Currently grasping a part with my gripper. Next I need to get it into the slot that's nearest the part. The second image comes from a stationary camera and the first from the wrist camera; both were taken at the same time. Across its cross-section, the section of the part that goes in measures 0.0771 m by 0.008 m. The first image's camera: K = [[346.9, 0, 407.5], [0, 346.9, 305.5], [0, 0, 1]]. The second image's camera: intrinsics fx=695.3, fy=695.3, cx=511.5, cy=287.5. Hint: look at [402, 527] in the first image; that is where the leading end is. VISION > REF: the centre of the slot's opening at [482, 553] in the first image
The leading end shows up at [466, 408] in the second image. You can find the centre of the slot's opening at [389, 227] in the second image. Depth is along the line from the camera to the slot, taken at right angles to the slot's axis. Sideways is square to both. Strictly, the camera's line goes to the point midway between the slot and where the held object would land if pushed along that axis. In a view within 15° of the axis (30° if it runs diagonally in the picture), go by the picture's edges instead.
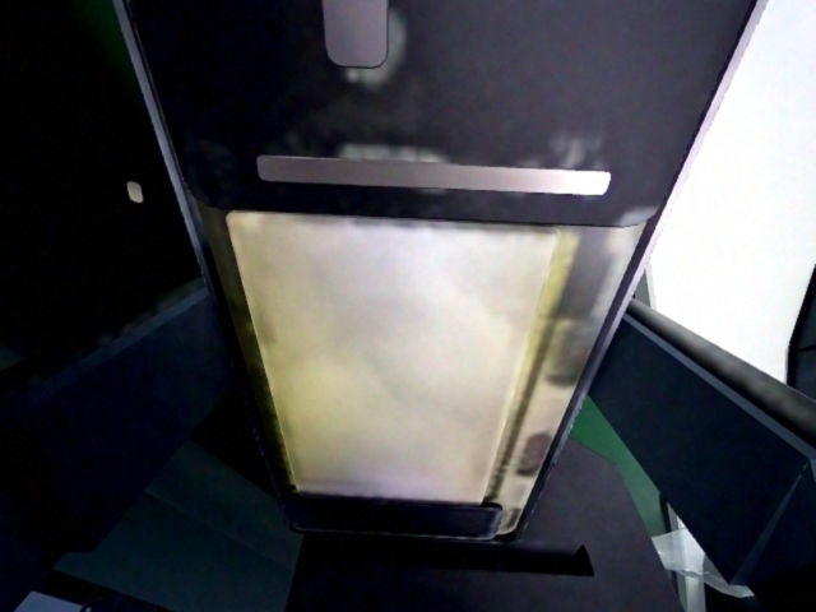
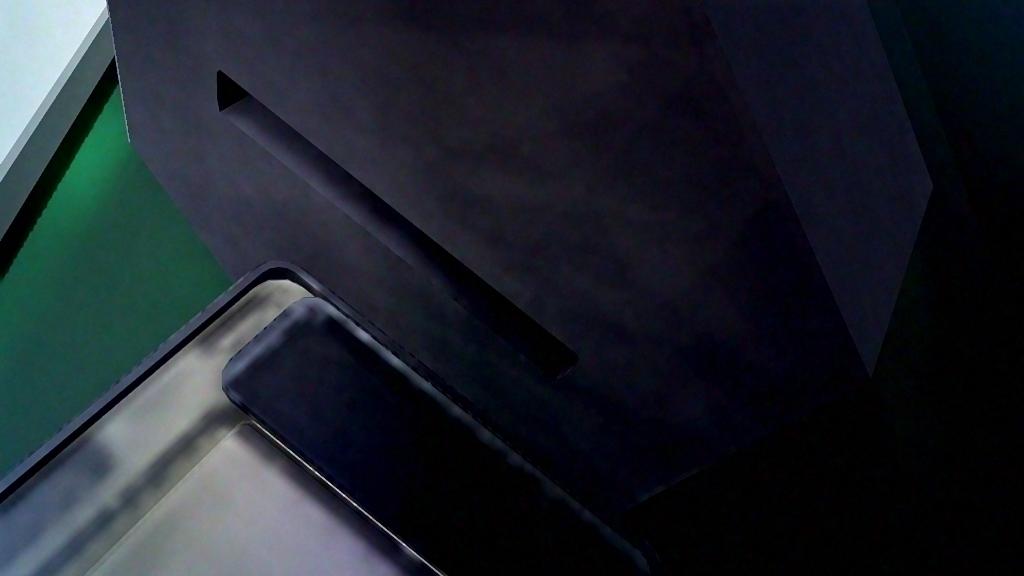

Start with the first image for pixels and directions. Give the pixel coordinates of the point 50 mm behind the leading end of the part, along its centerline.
[408, 435]
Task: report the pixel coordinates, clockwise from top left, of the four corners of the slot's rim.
[376, 531], [584, 543], [595, 577], [373, 563]
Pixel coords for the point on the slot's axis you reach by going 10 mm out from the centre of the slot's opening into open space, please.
[487, 542]
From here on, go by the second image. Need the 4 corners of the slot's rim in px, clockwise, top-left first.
[216, 67], [581, 358], [557, 383], [217, 110]
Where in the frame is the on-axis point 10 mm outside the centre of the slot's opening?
[350, 260]
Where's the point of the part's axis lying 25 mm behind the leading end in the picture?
[360, 541]
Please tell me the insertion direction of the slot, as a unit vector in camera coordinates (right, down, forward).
[0.53, -0.60, 0.60]
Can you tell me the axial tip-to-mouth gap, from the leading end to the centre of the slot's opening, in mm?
17.3 mm
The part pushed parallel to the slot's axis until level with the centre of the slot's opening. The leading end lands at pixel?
[523, 336]
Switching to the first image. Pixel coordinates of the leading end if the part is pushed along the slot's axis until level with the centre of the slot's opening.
[401, 546]
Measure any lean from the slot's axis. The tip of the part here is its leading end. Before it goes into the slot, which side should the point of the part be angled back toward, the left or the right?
It should be angled back toward the left.
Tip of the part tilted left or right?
Right
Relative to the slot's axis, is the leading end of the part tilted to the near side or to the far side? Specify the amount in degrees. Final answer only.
near side, 3°
